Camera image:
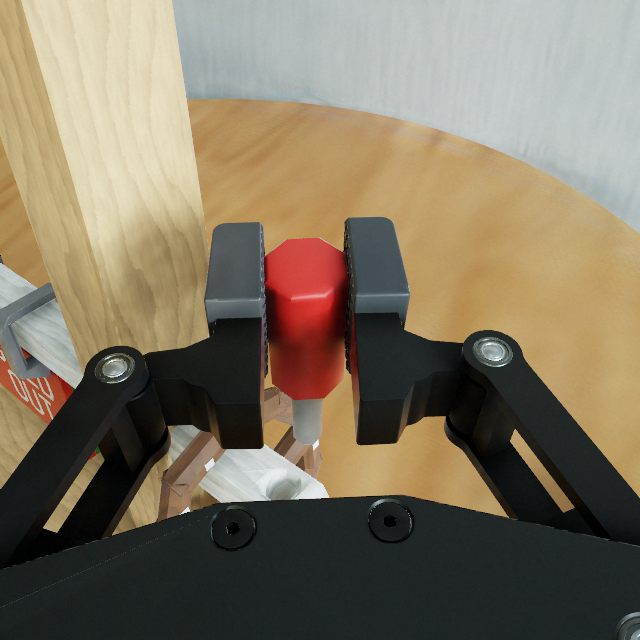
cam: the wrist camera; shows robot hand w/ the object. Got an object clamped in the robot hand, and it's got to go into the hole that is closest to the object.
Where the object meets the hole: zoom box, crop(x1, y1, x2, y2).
crop(210, 290, 440, 520)
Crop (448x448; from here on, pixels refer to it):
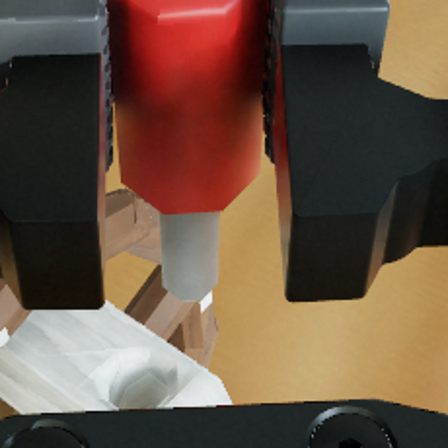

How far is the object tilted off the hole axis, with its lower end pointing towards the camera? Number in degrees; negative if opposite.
-11

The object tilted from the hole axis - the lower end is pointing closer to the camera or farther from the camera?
farther

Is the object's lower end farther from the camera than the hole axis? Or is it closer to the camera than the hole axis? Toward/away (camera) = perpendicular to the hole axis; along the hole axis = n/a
farther

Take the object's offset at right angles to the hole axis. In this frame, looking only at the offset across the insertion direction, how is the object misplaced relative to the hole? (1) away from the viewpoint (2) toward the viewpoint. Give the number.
1

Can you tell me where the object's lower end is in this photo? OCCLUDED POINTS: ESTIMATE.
x=189, y=292

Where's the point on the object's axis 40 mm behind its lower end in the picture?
x=187, y=74

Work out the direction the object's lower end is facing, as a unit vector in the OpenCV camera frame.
[-0.01, 0.61, 0.79]

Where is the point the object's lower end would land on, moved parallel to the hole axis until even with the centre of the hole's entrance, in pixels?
x=192, y=362

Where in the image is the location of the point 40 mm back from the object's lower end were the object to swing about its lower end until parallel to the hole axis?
x=178, y=12
